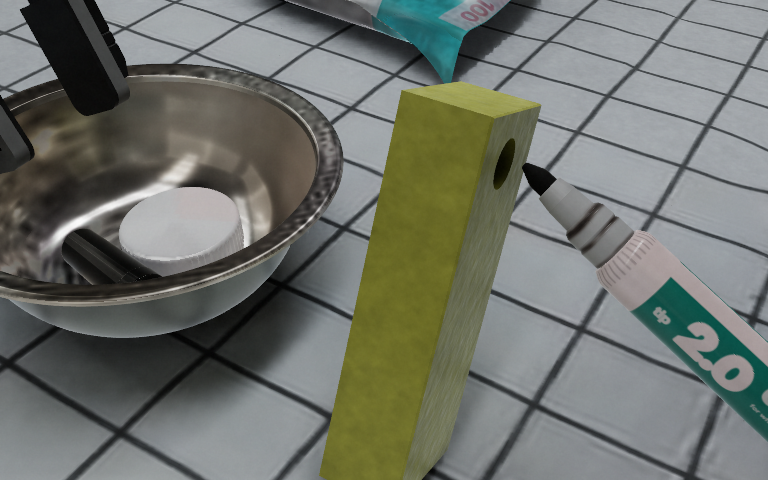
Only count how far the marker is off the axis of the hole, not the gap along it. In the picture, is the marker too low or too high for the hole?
It's too high in the picture.
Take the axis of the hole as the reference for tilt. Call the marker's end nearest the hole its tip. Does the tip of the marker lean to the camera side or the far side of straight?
It leans to the camera side, by 11°.
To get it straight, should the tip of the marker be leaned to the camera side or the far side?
Lean it 11° to the far side.
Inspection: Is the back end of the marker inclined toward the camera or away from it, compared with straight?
The back end is inclined 11° away from the camera.
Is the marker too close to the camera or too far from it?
Too far
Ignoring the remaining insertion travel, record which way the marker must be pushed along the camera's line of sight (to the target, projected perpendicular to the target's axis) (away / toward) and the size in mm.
Toward, 2 mm
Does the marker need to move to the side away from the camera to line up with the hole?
No
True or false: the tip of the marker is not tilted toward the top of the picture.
False
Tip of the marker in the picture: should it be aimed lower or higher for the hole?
lower
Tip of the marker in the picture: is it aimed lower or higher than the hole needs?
higher
